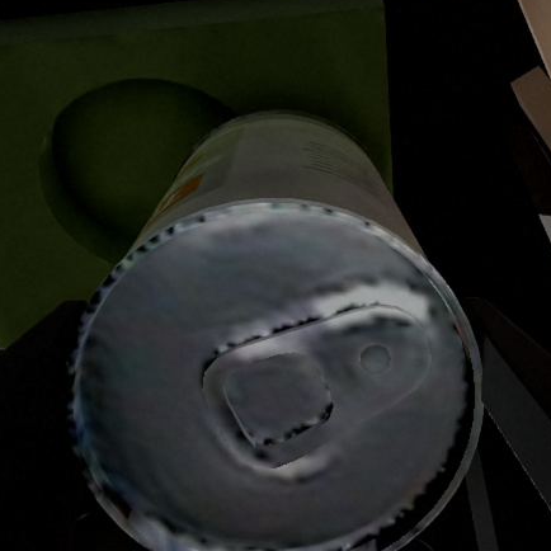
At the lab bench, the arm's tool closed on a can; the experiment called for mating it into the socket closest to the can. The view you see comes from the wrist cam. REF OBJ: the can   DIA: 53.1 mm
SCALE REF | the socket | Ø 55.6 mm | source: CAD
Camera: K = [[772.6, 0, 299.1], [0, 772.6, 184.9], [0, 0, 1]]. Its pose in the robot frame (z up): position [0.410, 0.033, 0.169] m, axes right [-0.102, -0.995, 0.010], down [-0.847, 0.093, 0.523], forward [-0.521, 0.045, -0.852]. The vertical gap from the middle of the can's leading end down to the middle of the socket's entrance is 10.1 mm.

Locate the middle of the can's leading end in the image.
(279, 221)

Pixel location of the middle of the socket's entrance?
(154, 183)

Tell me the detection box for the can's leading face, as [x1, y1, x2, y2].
[167, 109, 391, 326]

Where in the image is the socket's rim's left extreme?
(38, 166)

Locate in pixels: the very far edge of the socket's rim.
(146, 272)

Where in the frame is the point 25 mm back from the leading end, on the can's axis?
(278, 253)

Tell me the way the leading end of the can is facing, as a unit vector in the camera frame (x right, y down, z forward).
[-0.02, -0.22, 0.97]

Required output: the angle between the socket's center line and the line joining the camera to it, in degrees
33

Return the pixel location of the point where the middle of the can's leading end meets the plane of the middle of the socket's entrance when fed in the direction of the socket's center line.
(280, 198)

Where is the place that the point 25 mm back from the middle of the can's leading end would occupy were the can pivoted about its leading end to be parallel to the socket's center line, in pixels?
(278, 288)

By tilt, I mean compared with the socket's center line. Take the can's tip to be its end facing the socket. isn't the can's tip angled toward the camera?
no

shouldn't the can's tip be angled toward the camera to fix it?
yes

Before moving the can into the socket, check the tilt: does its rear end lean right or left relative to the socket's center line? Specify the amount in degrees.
3 degrees left

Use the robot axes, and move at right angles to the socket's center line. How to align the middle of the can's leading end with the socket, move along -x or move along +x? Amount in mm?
7.6 mm +x

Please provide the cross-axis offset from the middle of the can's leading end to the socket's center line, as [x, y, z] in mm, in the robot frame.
[7.6, 29.9, 0.0]

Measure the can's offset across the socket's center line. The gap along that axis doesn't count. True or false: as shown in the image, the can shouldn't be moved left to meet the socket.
False

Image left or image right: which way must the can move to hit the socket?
Image left

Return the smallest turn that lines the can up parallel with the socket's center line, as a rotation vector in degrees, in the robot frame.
[-2, -18, 0]
